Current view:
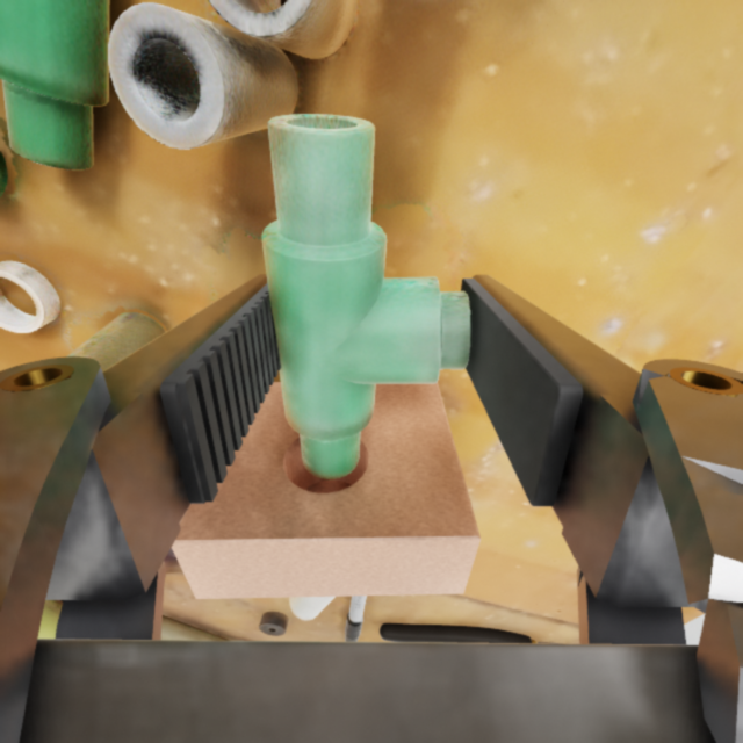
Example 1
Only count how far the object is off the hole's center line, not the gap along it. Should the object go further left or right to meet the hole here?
left

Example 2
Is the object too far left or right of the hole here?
right

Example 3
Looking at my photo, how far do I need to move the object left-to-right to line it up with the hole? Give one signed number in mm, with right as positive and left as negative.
-1.6 mm

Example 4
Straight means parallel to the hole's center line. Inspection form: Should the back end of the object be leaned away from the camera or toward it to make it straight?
The back end should be leaned 6° away from the camera.

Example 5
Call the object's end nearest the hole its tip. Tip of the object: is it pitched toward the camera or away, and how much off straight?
Away, 6°
